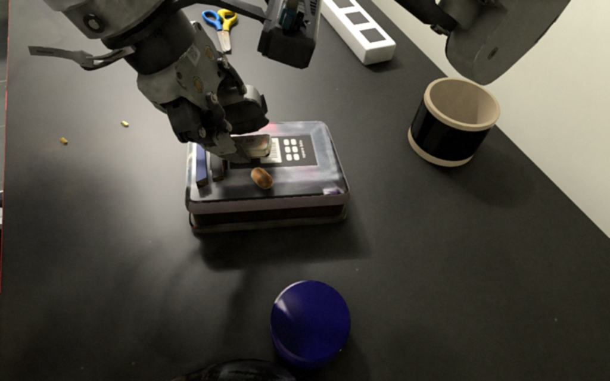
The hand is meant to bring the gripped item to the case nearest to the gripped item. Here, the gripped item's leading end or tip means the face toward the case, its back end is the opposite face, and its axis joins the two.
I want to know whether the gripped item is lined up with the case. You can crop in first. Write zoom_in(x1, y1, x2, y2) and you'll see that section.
zoom_in(100, 20, 400, 320)
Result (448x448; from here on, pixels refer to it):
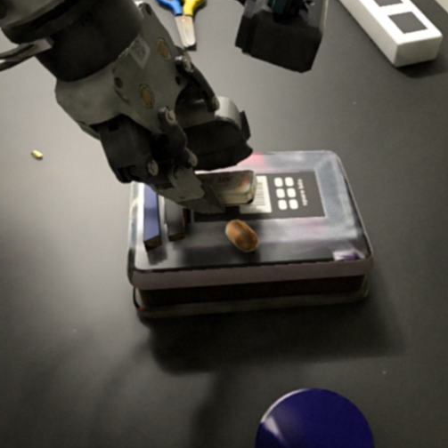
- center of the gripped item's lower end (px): (219, 194)
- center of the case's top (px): (248, 204)
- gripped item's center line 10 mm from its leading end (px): (214, 184)
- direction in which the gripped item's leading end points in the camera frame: [0.17, 0.64, 0.75]
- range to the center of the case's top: 39.3 cm
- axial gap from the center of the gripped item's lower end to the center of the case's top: 9 mm
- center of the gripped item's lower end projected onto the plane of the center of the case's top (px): (219, 203)
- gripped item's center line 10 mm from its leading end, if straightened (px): (218, 184)
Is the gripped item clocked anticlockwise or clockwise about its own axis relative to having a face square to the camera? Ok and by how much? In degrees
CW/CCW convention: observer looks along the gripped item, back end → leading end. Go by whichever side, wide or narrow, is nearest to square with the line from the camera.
clockwise, 26°
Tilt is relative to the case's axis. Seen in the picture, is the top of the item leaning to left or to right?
left
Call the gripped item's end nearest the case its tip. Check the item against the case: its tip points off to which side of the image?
Right
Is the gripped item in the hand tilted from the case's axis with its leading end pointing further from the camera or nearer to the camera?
nearer
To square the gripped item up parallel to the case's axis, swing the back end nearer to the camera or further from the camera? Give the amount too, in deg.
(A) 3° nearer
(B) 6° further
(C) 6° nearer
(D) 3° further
C
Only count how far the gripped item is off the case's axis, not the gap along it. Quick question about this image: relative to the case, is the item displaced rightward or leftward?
It's displaced leftward.
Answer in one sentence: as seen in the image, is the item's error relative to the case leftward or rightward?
Its error is leftward.
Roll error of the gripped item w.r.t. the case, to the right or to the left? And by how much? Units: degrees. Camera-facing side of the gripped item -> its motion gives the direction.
left, 13°
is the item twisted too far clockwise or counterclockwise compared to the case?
clockwise
